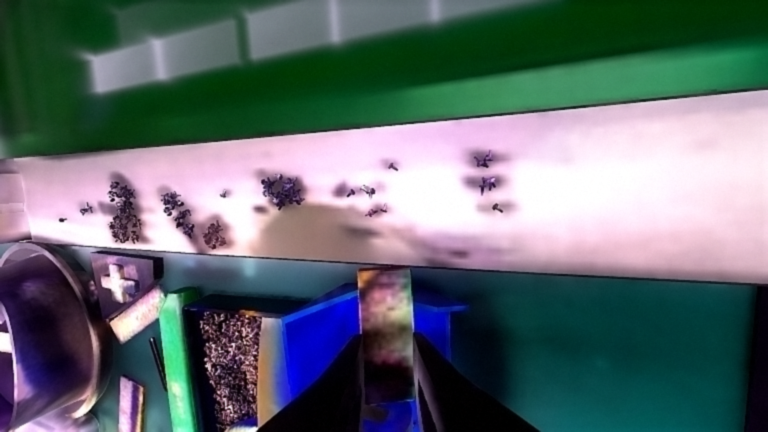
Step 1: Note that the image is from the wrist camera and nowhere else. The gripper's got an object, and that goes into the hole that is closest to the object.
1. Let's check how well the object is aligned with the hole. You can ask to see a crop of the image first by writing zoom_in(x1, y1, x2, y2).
zoom_in(240, 142, 530, 432)
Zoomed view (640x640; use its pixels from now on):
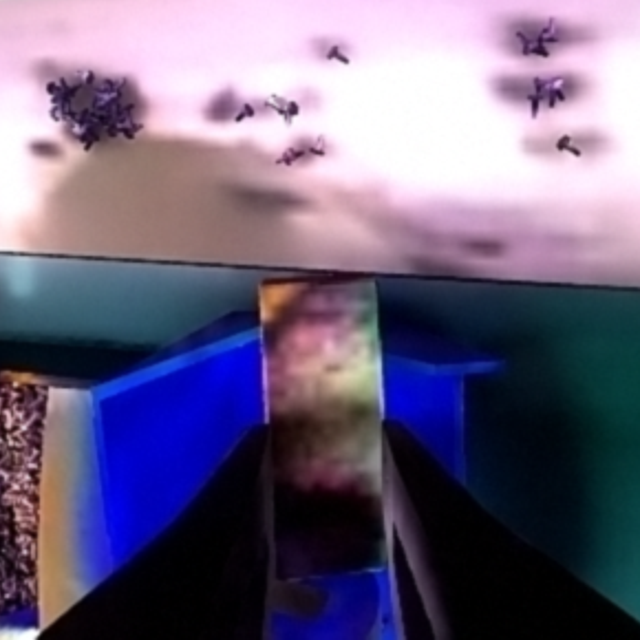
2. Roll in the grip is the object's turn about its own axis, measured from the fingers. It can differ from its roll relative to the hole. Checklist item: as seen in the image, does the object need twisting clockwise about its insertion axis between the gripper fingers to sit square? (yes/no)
Yes
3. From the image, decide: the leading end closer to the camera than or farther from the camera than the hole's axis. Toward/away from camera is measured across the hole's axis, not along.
Closer
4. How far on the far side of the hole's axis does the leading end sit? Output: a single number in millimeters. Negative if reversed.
-5.0
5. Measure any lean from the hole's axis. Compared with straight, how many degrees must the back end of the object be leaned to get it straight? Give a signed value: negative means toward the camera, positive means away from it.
-5°
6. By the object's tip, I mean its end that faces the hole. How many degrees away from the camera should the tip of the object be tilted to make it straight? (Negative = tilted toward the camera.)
5°
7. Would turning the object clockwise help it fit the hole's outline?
Yes.
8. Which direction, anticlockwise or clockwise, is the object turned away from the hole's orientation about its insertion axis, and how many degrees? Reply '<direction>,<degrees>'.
anticlockwise,24
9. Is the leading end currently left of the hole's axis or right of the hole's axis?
Right
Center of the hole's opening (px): (270, 593)
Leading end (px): (330, 566)
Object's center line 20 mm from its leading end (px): (324, 445)
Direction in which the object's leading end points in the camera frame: [0.04, 1.00, 0.04]
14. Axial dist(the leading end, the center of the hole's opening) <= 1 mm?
No
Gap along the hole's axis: 8.3 mm
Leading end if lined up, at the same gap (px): (268, 548)
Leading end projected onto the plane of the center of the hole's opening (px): (330, 612)
